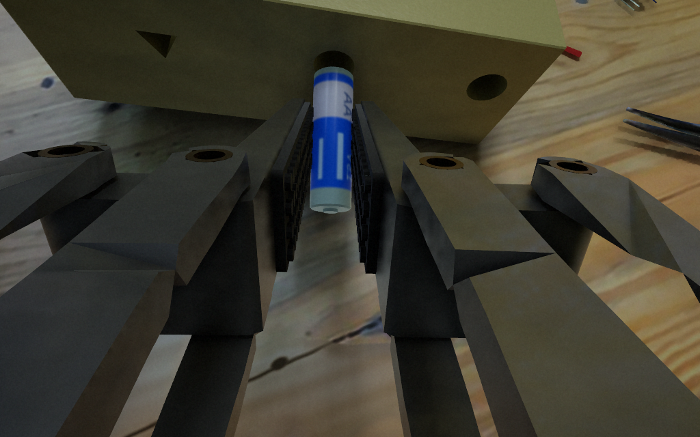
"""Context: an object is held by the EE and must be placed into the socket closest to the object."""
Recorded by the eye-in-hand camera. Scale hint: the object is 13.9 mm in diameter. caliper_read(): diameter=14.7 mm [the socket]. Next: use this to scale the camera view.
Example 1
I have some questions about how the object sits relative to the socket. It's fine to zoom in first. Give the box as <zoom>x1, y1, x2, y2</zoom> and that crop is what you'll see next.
<zoom>190, 40, 400, 250</zoom>
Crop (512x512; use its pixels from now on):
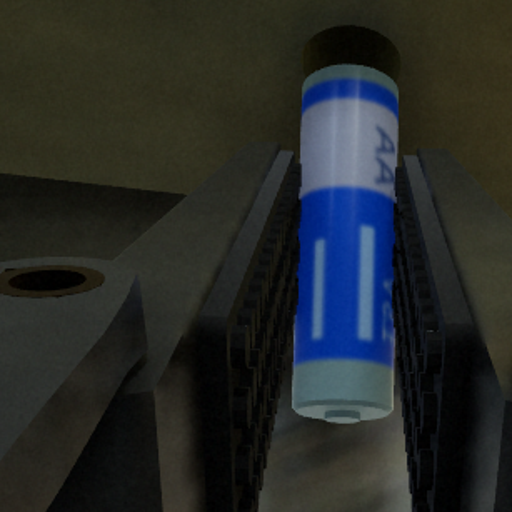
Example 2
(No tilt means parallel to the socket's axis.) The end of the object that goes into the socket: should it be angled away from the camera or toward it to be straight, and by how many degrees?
Away from the camera, 12°
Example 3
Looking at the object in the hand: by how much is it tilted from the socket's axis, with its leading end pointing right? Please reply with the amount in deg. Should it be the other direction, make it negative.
-1
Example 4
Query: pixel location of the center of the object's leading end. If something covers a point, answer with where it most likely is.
(350,88)
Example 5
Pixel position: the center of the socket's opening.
(351,64)
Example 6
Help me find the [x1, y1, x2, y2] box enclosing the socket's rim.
[300, 25, 401, 99]
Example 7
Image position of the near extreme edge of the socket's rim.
(352,25)
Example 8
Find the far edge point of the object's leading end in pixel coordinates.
(349,111)
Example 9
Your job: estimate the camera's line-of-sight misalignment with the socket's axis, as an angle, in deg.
47
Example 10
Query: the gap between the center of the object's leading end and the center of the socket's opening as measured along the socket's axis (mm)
4
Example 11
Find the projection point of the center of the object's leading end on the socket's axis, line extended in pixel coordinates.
(350,86)
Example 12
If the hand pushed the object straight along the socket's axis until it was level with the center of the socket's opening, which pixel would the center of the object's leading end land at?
(351,66)
